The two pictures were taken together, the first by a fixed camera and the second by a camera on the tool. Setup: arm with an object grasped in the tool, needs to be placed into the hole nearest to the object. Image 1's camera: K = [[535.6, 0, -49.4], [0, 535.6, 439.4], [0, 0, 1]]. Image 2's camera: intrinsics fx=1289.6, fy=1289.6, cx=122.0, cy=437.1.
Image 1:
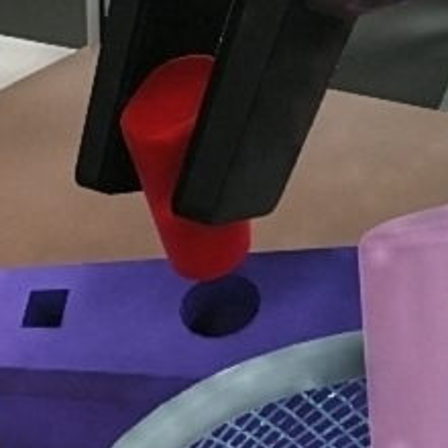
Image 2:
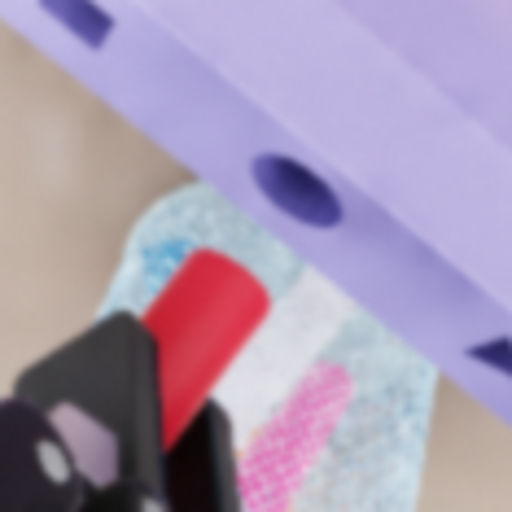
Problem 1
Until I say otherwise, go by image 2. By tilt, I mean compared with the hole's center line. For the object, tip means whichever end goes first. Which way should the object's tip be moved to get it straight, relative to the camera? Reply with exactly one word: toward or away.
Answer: away
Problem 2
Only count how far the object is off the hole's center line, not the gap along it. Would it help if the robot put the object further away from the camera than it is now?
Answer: Yes
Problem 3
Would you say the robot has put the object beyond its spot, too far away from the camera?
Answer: No
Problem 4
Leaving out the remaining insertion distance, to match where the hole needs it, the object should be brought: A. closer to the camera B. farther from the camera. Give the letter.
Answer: B
